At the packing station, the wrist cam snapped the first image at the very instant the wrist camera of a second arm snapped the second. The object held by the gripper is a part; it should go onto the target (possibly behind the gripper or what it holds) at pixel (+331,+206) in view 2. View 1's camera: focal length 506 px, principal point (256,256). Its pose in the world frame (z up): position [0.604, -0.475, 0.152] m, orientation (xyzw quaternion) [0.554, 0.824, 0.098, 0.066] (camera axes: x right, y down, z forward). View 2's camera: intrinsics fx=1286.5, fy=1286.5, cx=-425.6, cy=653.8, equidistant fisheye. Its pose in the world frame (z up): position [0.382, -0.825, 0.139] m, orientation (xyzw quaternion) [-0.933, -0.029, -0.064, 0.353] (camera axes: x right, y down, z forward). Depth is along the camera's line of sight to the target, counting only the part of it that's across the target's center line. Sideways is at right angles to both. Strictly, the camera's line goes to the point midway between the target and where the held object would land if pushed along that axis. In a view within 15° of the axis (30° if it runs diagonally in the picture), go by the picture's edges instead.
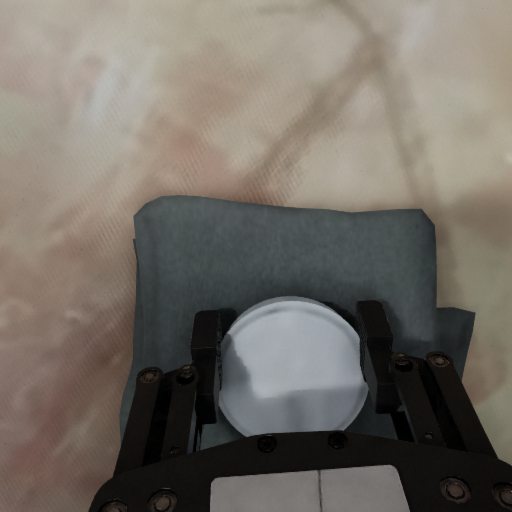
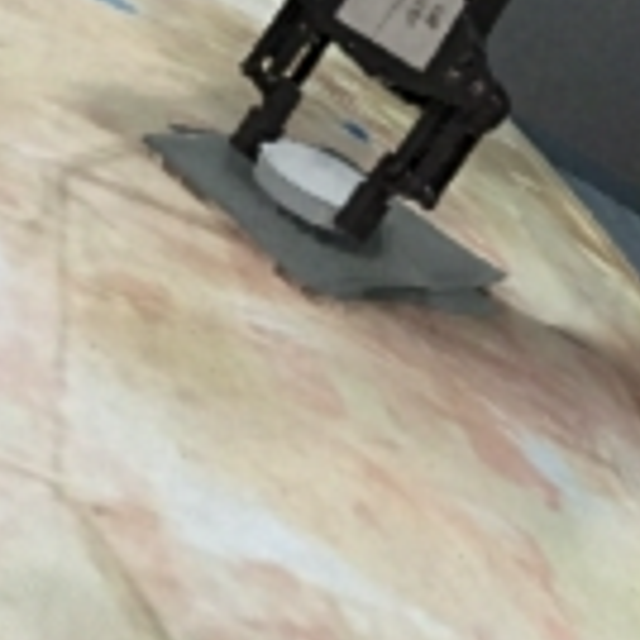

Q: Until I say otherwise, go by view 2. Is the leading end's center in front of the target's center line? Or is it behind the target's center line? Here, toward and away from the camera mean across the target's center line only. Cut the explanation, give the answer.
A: In front
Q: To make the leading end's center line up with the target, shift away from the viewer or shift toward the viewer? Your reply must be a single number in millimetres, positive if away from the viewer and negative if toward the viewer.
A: 16
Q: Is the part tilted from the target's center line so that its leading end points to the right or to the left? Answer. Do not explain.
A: Right
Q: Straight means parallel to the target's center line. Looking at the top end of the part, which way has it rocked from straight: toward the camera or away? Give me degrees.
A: Toward the camera, 3°
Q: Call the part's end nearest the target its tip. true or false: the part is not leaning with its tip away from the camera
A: false
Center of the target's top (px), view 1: (292,404)
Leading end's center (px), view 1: (289,365)
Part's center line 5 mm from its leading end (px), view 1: (290,371)
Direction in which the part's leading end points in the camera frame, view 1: [0.00, -0.18, 0.98]
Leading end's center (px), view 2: (314,197)
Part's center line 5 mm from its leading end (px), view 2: (319,186)
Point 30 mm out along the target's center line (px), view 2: (363,140)
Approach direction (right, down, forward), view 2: [-0.14, 0.65, 0.74]
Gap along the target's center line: 4 mm
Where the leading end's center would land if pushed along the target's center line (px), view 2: (309,207)
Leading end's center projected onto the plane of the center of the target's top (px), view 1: (288,360)
